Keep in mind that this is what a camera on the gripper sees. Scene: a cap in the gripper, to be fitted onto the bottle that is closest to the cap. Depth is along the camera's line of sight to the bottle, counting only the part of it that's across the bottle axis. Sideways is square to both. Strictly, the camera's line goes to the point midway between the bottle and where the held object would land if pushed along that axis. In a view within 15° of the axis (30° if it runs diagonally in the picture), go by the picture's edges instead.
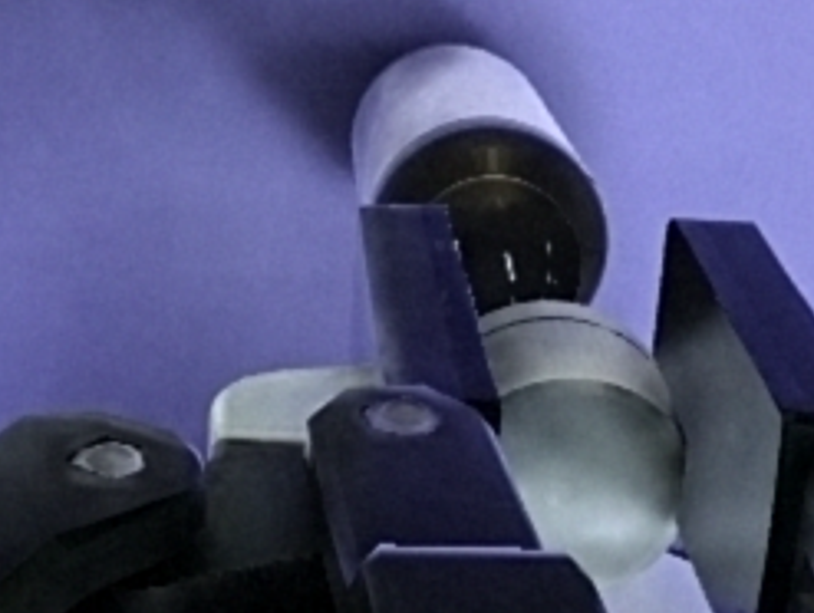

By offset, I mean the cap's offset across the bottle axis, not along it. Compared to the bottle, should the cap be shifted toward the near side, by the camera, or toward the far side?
Toward the near side, 7.8 mm.
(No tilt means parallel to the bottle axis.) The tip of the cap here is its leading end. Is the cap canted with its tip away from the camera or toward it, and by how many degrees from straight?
Tip toward the camera, 11°
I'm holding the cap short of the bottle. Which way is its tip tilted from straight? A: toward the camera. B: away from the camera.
A
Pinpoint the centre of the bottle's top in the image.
(495, 269)
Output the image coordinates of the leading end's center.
(537, 413)
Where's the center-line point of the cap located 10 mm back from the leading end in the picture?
(556, 472)
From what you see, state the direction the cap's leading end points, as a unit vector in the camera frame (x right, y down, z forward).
[-0.01, -0.43, 0.90]
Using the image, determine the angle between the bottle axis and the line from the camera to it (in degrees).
15
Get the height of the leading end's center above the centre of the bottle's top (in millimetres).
20.5
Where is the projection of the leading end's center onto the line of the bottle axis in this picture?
(516, 328)
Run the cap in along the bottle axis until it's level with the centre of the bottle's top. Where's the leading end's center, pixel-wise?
(515, 345)
